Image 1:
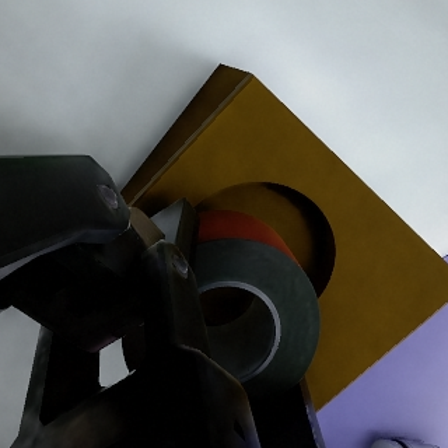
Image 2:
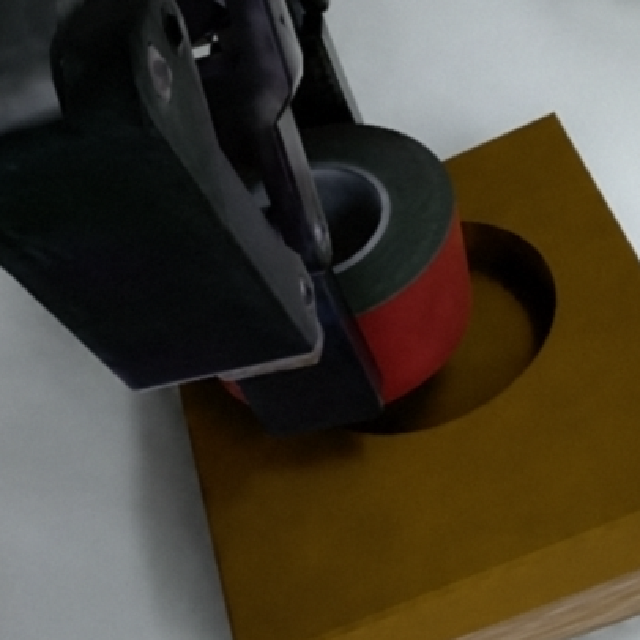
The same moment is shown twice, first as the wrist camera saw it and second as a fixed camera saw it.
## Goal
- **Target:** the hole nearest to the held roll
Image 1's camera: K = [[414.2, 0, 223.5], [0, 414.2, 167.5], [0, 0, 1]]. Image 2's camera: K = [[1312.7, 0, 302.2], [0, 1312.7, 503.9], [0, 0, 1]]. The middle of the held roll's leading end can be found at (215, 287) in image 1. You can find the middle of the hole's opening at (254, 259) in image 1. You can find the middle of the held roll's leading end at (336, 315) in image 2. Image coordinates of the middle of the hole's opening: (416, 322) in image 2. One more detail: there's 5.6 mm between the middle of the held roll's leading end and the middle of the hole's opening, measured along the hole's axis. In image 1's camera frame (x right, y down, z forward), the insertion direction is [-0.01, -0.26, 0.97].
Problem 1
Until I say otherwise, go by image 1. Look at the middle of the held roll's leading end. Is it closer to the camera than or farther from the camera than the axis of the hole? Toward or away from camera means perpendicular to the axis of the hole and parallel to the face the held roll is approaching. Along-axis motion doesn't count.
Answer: Farther

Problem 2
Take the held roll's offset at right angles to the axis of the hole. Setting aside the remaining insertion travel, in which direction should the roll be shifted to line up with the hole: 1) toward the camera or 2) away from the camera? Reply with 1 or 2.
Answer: 1

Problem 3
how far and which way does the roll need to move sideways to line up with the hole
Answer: 13.0 mm right

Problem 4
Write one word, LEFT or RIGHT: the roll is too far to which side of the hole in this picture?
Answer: LEFT

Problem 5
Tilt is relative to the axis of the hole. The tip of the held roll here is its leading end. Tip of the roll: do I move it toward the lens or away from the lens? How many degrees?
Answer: Toward the lens, 4°

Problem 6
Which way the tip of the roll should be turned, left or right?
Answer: It should be turned to the right.

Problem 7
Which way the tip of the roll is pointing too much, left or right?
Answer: It points too much to the left.
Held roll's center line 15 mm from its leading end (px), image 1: (220, 313)
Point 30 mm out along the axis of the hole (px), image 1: (263, 315)
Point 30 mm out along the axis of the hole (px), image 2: (369, 210)
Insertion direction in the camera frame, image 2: [0.34, 0.54, 0.77]
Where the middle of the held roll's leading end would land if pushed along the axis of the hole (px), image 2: (345, 333)
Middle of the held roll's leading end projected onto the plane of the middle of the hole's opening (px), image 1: (215, 278)
